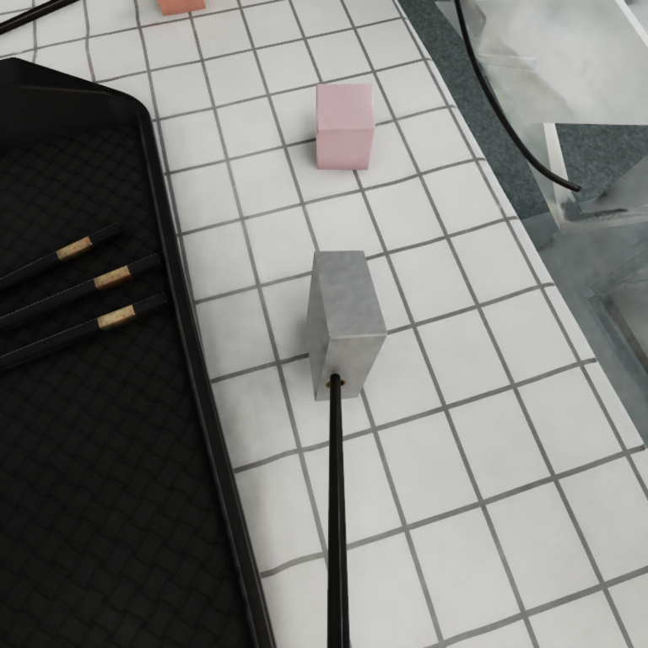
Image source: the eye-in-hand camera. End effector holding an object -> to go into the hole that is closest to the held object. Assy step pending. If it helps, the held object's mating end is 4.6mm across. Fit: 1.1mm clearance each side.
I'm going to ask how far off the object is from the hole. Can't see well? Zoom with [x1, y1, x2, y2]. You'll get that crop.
[270, 330, 390, 450]
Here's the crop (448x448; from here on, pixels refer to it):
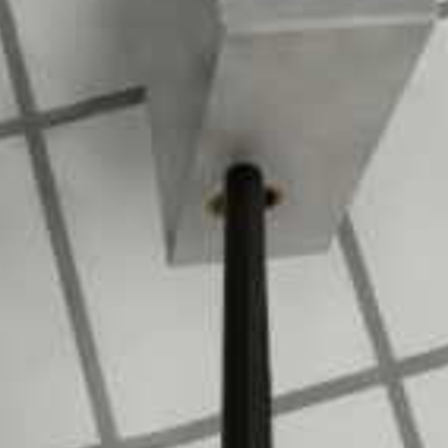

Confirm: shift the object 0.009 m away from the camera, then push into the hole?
No. Swing the object's back end 8 deg right and 5 deg away from the camera, pivoting on its leading end. Then make that move, and slide it straight in.

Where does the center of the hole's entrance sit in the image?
(245, 202)

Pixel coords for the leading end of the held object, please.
(243, 169)

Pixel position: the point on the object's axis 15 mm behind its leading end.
(245, 305)

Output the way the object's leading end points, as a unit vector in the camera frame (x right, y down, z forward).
[0.01, -0.79, 0.62]

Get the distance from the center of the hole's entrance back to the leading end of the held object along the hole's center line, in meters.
0.000 m

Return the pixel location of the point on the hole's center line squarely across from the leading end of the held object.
(245, 205)

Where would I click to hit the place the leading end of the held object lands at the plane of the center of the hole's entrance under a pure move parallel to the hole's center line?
(243, 165)
